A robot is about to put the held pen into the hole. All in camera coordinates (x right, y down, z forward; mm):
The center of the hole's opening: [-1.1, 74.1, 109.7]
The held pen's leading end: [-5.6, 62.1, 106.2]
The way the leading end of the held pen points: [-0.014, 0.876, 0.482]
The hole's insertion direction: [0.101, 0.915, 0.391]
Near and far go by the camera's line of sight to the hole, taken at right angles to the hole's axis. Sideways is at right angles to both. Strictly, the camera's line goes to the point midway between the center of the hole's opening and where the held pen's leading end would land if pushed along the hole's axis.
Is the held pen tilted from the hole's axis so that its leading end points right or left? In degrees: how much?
Left, 5.4 deg
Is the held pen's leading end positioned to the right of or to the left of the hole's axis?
Left
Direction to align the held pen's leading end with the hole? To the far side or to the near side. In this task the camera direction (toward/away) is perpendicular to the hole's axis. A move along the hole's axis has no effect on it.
Near side
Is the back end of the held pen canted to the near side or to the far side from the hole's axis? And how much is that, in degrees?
Near side, 6.9 deg
